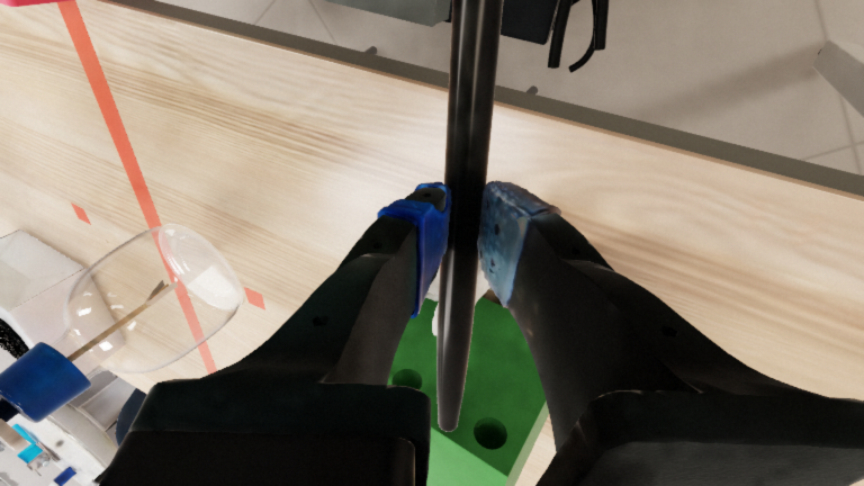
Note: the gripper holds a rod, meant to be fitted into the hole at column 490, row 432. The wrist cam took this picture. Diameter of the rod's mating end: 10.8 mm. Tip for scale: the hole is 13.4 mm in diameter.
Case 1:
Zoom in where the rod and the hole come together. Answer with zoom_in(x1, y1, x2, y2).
zoom_in(330, 256, 560, 486)
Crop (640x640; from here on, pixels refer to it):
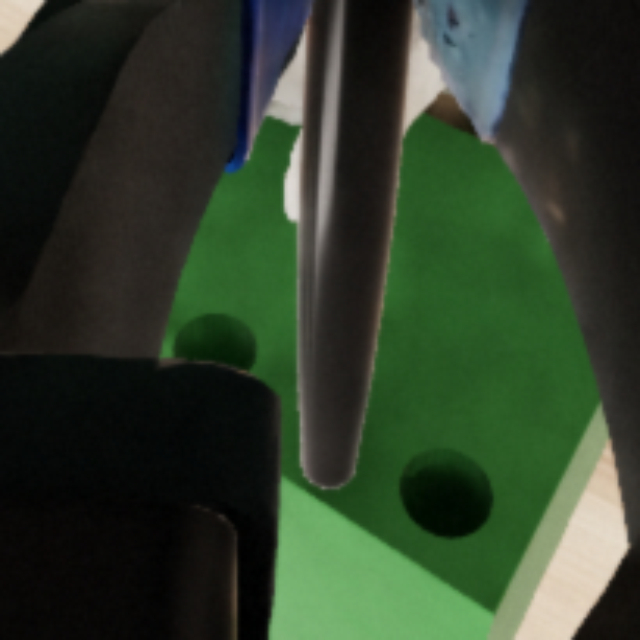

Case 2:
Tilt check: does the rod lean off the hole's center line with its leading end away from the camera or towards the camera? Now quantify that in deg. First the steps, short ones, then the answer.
If it were straight, the rod would be seen about 29° from end-on
It's seen about 41° from end-on
Its tail end leans 41 - 29 = 12° away from the camera, so its leading end points towards the camera
Answer: towards, 12°

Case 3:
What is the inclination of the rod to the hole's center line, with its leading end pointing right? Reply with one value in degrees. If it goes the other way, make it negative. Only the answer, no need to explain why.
+2

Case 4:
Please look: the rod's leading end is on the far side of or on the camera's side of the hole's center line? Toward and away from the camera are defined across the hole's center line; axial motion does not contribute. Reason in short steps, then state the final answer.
Leading end at (327, 474), hole at (446, 491)
Gap along the axis ≈ 14.3 mm
Pushed straight in, it lands at (322, 529)
Its miss has a component of 64.8 px towards the camera
Scale that way ≈ 6.84 px/mm
Offset = 64.8 / 6.84 = 9.5 mm
Answer: camera's side

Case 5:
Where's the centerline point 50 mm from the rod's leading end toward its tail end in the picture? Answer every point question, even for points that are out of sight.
(350, 158)

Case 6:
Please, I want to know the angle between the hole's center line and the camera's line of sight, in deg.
30°

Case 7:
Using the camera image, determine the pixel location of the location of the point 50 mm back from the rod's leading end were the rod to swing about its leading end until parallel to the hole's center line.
(352, 221)
